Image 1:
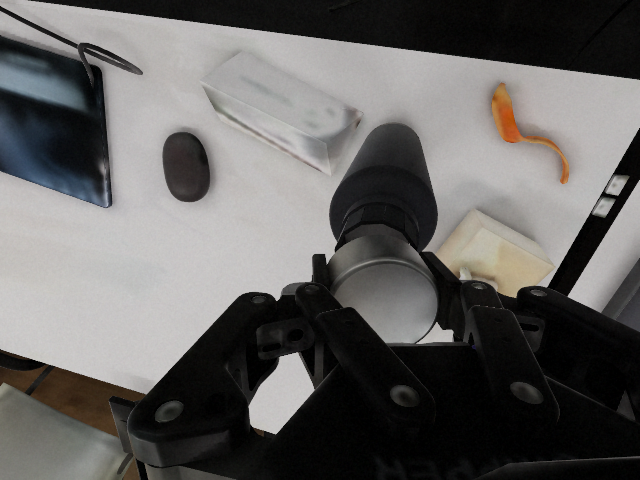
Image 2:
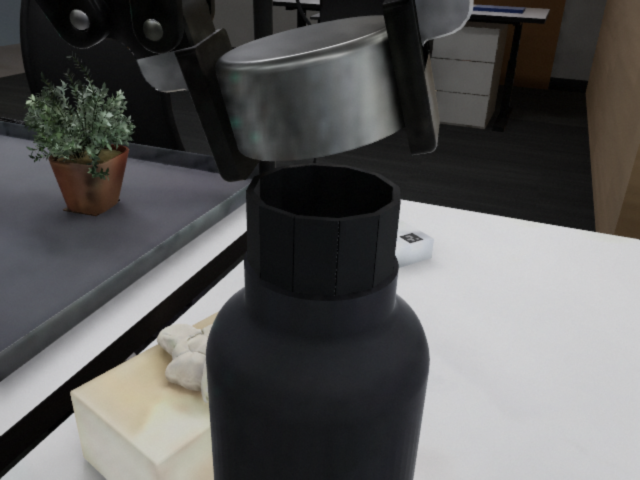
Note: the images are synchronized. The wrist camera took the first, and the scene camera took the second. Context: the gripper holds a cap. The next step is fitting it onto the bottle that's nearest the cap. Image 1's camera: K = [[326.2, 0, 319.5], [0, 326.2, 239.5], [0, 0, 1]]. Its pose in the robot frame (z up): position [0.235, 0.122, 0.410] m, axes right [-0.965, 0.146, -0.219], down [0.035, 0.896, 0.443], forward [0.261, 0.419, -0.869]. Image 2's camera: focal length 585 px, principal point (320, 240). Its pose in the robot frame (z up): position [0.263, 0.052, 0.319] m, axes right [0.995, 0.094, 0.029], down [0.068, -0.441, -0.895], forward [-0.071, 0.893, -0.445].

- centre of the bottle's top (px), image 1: (375, 258)
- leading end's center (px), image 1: (374, 281)
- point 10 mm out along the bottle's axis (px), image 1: (373, 267)
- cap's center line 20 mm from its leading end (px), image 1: (381, 305)
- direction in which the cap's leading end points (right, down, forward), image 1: [-0.01, -0.39, 0.92]
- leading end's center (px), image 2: (326, 126)
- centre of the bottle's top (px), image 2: (324, 188)
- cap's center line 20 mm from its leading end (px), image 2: (310, 53)
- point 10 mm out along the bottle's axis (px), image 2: (325, 154)
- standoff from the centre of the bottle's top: 16.8 mm
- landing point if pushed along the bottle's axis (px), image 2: (324, 183)
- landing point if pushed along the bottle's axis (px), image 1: (376, 264)
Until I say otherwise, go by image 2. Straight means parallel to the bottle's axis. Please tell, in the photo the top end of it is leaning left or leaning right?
left
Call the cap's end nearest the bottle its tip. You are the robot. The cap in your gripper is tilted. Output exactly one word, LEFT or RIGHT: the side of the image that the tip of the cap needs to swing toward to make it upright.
LEFT
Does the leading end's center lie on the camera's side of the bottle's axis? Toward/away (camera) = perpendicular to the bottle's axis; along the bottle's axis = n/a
no
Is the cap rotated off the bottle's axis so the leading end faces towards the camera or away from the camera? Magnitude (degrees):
away, 1°
